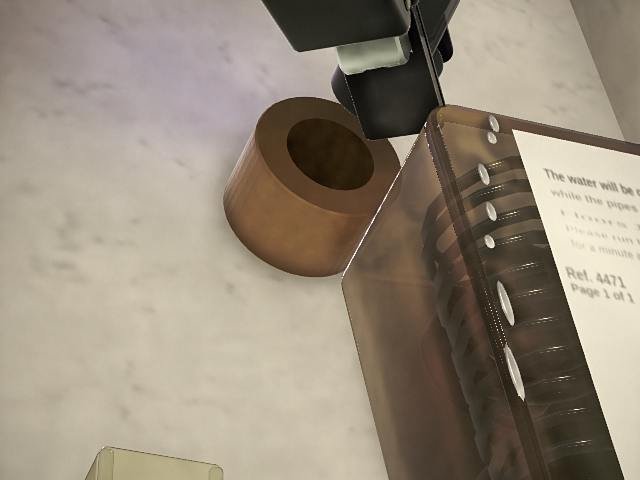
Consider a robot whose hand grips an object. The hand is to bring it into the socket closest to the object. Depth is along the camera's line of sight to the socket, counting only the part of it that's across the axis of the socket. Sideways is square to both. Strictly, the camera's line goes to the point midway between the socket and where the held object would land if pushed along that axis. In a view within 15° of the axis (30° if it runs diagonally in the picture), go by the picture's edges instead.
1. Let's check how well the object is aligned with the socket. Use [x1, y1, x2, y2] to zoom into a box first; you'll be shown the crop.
[240, 0, 530, 290]
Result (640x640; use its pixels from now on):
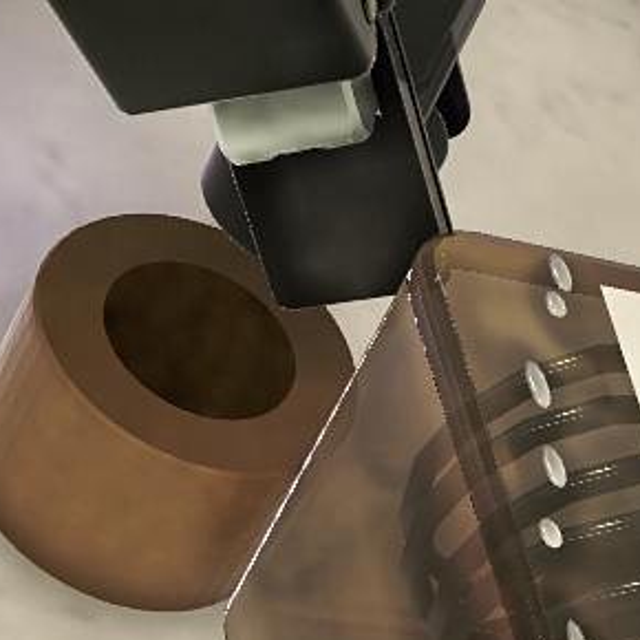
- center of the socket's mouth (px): (200, 339)
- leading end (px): (297, 214)
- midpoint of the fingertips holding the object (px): (377, 210)
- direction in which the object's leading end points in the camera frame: [-0.35, 0.69, 0.63]
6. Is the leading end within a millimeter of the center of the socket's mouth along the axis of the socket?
no
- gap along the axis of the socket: 24.1 mm
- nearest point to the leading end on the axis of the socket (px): (274, 208)
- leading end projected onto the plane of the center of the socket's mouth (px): (222, 345)
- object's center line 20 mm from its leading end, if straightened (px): (364, 97)
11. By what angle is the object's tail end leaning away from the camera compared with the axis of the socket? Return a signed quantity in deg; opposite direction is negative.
4.7
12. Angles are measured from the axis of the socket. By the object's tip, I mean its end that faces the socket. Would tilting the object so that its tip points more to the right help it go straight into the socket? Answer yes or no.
no
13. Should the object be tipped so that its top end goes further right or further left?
right
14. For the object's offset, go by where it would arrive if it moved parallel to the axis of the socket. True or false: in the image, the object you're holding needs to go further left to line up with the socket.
True
